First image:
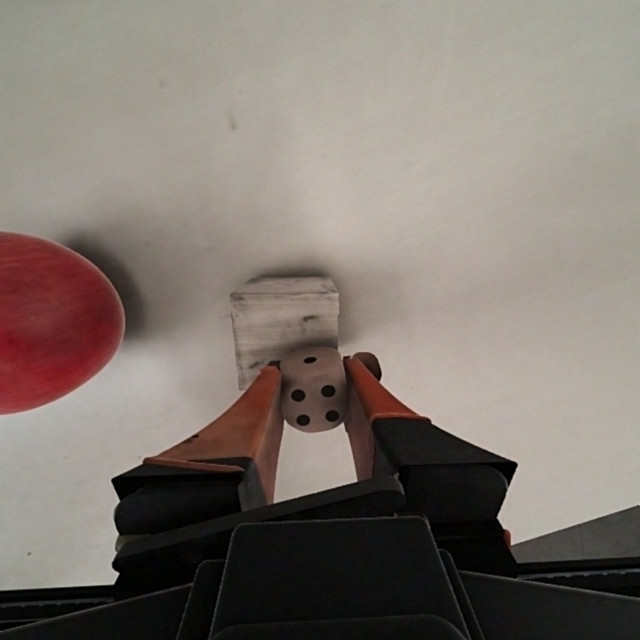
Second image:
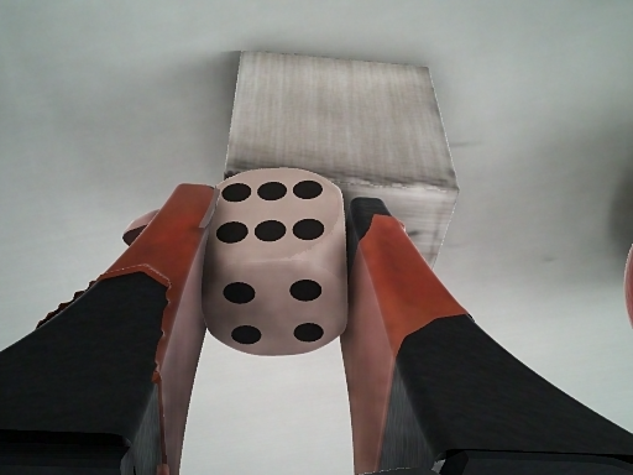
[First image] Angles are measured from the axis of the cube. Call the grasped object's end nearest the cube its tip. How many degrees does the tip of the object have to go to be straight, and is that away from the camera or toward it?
2°, away from the camera
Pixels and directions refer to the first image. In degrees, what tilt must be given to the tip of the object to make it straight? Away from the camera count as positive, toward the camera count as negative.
+2°
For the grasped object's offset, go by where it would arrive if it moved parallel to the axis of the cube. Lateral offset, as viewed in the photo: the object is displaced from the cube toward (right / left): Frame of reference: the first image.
Right
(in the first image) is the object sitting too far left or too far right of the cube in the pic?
too far right
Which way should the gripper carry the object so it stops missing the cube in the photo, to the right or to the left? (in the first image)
It should carry it to the left.
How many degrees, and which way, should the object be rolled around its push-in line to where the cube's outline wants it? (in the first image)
8° clockwise.
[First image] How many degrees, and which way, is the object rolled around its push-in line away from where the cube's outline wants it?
8° counterclockwise.
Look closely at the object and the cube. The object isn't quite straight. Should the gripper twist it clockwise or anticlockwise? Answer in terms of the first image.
clockwise
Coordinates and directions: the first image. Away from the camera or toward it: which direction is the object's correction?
Toward the camera.
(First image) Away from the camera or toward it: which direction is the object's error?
Away from the camera.
